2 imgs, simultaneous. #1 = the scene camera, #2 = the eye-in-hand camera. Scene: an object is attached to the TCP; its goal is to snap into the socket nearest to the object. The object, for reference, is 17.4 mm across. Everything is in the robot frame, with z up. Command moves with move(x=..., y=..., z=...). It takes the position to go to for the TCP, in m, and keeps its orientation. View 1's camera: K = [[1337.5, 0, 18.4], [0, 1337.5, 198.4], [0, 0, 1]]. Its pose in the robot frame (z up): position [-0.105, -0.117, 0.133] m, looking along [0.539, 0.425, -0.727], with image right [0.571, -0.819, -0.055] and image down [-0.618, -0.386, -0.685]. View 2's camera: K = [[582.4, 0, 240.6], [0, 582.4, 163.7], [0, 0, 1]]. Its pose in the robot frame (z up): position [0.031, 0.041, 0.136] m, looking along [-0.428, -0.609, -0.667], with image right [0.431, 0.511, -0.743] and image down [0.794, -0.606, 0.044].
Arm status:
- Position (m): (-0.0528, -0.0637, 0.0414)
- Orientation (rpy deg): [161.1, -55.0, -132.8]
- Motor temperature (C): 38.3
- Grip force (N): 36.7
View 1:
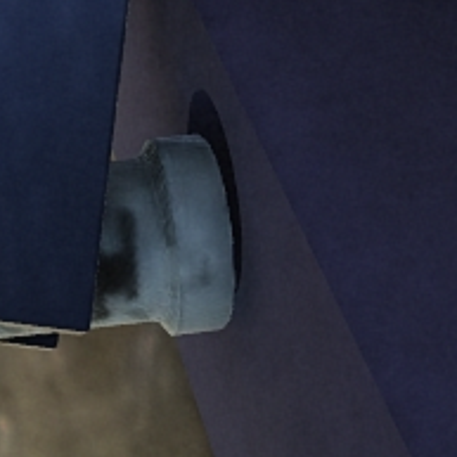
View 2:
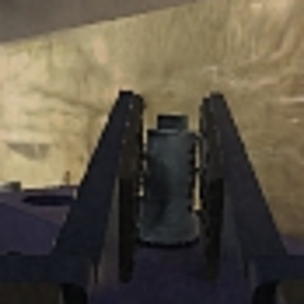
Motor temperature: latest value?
38.3 C
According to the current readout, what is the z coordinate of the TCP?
0.0414
